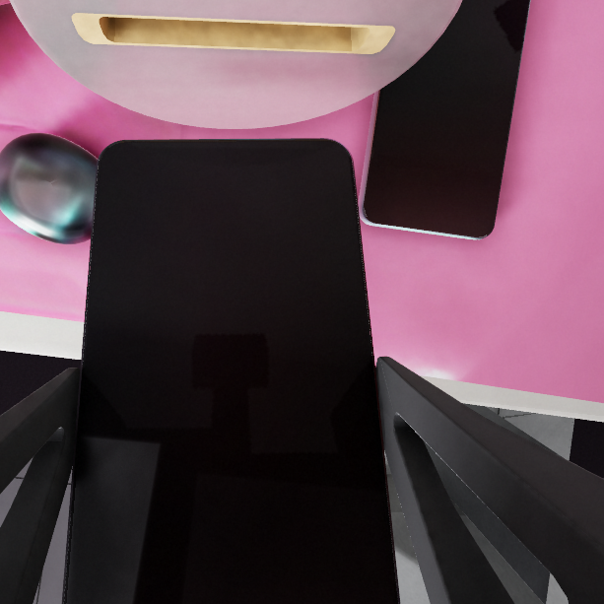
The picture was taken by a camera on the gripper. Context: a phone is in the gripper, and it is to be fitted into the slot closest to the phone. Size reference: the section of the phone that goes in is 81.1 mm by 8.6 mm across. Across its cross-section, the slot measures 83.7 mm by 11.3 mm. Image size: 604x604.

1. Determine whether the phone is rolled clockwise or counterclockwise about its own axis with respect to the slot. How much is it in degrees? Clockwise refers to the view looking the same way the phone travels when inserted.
2.7° counterclockwise

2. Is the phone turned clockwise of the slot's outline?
No.

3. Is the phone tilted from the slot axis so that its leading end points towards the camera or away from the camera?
Away

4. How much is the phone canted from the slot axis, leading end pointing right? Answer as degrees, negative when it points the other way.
-0.4

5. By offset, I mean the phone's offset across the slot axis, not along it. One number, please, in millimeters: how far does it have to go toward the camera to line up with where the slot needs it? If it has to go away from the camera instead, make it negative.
+9.6 mm

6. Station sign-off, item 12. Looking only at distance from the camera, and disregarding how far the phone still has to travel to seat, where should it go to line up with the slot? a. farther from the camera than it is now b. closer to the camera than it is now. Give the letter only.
b
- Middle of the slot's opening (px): (236, 35)
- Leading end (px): (226, 142)
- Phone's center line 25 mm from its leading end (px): (227, 215)
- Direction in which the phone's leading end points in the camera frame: [-0.02, -0.97, 0.26]
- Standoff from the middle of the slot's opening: 0.0317 m
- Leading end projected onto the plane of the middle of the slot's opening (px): (226, 54)
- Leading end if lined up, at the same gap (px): (237, 128)
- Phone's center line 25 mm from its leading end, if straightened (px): (226, 217)
